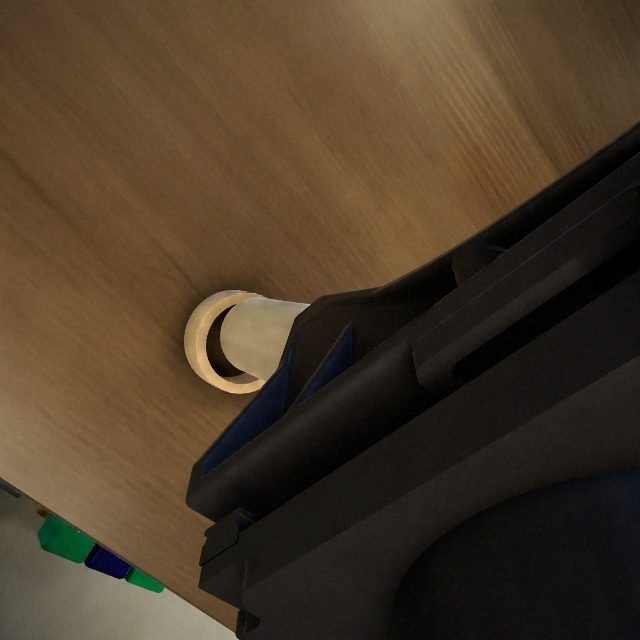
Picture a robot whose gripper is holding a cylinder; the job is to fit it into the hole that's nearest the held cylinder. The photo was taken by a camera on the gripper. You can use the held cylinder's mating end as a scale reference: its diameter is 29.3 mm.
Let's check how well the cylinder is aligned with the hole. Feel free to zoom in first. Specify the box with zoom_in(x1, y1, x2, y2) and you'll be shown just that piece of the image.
zoom_in(120, 170, 330, 380)
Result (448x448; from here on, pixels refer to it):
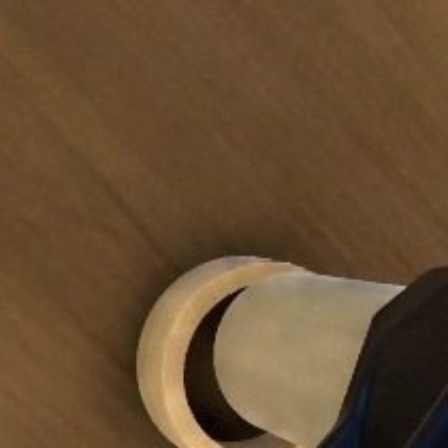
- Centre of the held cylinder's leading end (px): (290, 352)
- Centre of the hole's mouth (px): (267, 370)
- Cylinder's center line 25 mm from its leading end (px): (343, 369)
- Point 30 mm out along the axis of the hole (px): (341, 397)
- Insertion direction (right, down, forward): [-0.51, -0.12, 0.85]
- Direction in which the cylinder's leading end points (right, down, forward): [-0.44, -0.09, 0.89]
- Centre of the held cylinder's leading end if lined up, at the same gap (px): (282, 376)
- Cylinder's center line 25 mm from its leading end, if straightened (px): (353, 373)
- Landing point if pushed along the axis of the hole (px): (275, 347)
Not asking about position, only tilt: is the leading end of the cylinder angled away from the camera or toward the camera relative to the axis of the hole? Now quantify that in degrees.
Away, 5°
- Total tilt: 5°
